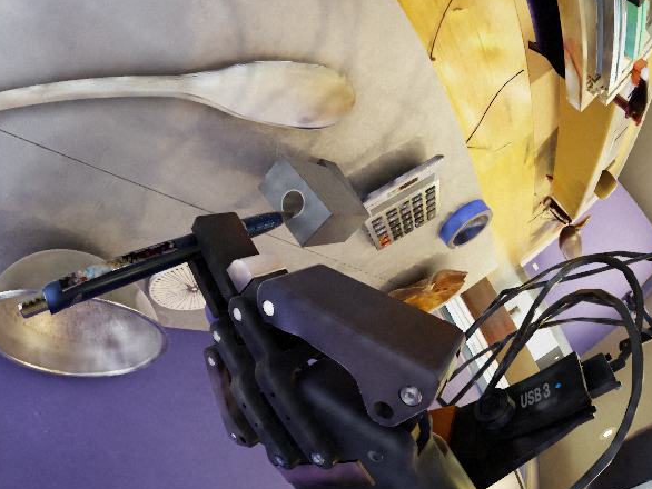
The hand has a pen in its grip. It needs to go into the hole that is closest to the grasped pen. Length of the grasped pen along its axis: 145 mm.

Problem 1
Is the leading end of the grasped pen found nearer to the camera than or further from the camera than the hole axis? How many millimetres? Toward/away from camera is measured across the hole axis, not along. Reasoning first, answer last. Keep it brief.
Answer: Leading end at x=292, y=214, hole at x=292, y=203
Gap along the axis ≈ 8.1 mm
Pushed straight in, it lands at x=300, y=214
Its miss has a component of 8.2 px nearer to the camera
Scale that way ≈ 1.31 px/mm
Offset = 8.2 / 1.31 = 6.3 mm
Answer: Nearer, 6.3 mm
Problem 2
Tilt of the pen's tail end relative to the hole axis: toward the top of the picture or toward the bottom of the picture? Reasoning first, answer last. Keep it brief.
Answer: Leading end at x=292, y=214
50 mm back along its center line: x=226, y=235
If it were straight, that would be at x=227, y=212
The difference has a component of 22.8 px toward the bottom of the picture
At about 2.16 px/mm, that's 22.8 / 2.16 = 10.6 mm
Its tail end leans asin(10.6 / 50) = 12° that way, so its leading end points toward the top of the picture
Answer: Down
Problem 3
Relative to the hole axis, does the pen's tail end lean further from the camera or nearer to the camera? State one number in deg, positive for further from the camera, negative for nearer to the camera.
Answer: 1
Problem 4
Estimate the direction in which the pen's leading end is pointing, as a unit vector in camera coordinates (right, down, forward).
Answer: [0.57, -0.27, 0.78]
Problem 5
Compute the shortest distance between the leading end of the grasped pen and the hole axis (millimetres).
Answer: 9.0 mm
